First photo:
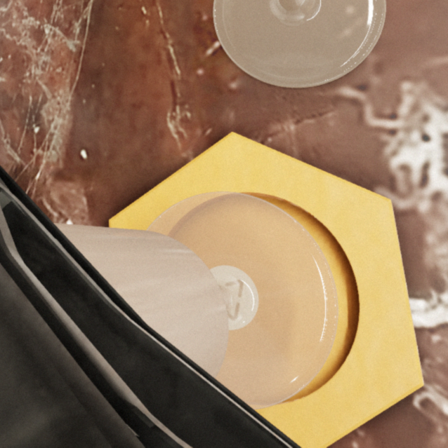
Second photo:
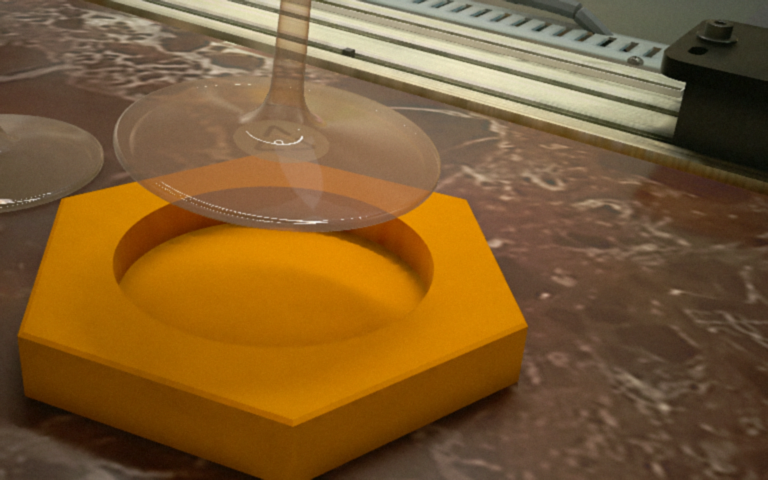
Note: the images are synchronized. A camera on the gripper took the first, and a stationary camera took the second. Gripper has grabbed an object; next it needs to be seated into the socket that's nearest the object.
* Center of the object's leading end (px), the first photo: (228, 297)
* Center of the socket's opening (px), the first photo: (250, 294)
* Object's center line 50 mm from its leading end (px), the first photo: (194, 305)
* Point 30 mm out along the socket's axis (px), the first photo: (235, 291)
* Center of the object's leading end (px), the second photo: (280, 148)
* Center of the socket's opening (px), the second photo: (276, 255)
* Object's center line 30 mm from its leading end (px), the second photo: (294, 15)
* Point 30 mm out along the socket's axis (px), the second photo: (279, 137)
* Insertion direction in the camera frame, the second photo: [-0.08, 0.87, 0.48]
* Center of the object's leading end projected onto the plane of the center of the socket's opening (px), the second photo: (277, 262)
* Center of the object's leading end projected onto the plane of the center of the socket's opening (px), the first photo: (243, 299)
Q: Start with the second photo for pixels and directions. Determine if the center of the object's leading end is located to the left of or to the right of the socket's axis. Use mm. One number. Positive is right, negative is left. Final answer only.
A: +0.3
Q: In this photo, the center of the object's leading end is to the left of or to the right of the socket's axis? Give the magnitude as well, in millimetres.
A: Right, 0.3 mm
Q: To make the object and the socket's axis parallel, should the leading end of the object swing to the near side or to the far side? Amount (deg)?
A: Near side, 3°
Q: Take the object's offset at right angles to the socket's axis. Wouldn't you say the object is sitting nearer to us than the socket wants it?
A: Yes
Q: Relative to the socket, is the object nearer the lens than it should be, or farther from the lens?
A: Nearer
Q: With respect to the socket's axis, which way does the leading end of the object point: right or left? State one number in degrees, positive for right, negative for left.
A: -4
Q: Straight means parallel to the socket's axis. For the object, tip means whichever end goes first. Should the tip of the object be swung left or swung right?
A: It should be swung right.
